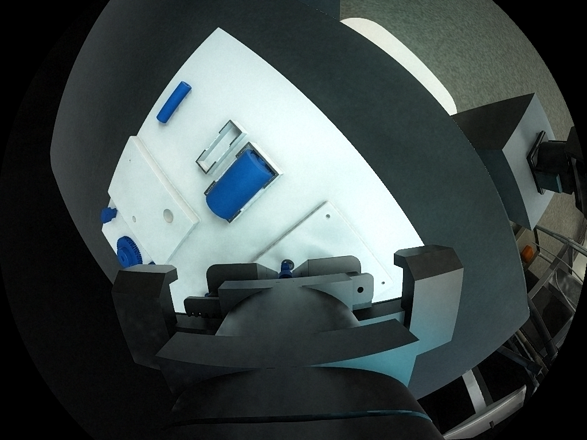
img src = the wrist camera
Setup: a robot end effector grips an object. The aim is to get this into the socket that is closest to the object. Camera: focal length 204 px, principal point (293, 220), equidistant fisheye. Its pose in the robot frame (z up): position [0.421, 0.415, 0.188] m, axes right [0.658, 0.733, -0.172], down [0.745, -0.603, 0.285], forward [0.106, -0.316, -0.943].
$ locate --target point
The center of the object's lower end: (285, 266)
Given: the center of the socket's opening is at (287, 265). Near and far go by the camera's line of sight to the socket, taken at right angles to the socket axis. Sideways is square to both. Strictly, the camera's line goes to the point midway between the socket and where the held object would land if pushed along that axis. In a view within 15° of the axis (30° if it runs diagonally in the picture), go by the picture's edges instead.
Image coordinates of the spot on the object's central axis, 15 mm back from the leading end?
(285, 273)

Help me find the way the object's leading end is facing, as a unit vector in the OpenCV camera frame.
[-0.05, -0.21, 0.98]

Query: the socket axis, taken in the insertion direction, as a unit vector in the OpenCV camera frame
[0.17, -0.29, 0.94]

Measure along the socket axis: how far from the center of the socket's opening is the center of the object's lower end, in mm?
7.3 mm

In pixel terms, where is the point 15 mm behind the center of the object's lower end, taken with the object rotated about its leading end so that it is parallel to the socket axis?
(281, 274)

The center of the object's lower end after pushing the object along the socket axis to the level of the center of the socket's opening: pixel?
(286, 262)

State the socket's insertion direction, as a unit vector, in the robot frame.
[0.00, 0.00, -1.00]

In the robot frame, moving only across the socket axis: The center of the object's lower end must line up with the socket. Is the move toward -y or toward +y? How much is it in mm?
-y, 1.0 mm

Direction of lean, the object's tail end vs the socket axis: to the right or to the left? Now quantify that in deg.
Right, 10°

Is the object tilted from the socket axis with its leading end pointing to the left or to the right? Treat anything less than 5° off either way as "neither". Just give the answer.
Left

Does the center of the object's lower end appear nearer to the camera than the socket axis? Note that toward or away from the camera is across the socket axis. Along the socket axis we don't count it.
Yes

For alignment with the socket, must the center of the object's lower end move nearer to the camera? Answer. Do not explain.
No

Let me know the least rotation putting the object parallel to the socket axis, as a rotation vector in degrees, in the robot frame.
[13, -5, 0]

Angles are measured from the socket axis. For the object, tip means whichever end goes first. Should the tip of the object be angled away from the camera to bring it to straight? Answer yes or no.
no

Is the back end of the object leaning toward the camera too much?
Yes

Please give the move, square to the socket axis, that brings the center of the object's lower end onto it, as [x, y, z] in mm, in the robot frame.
[2.6, -1.0, 0.0]

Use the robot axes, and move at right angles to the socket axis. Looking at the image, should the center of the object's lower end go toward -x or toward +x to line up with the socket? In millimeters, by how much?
+x, 2.6 mm
